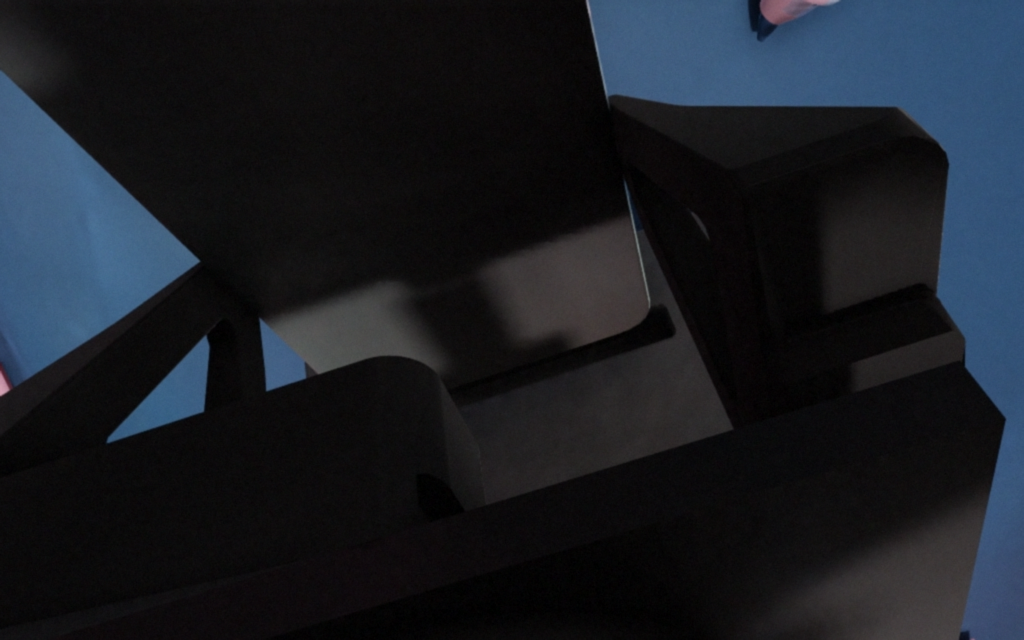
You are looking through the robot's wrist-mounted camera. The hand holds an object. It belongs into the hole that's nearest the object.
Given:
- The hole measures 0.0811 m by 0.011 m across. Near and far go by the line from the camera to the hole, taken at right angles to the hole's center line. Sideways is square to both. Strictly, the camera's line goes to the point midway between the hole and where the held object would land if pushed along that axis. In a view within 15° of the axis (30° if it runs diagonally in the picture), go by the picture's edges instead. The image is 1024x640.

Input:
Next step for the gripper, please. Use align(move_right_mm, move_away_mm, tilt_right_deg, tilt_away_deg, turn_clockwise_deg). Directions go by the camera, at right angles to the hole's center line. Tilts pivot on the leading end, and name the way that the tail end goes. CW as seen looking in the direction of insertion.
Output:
align(4.7, 0.4, 0, 1, -1)

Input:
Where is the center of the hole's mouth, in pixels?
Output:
[527, 366]

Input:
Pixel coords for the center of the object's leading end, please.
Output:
[502, 357]

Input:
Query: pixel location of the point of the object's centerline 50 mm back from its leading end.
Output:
[439, 248]

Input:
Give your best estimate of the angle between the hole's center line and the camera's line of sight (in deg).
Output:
31°

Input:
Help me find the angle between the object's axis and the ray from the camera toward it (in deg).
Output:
31°

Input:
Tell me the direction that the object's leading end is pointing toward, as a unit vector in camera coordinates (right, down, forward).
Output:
[0.25, 0.49, 0.83]

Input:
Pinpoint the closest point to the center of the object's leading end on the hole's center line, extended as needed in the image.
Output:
[517, 347]

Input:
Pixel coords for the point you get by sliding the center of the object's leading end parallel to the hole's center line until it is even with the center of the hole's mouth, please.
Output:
[512, 375]

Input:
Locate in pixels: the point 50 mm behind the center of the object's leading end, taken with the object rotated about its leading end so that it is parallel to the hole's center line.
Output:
[439, 245]
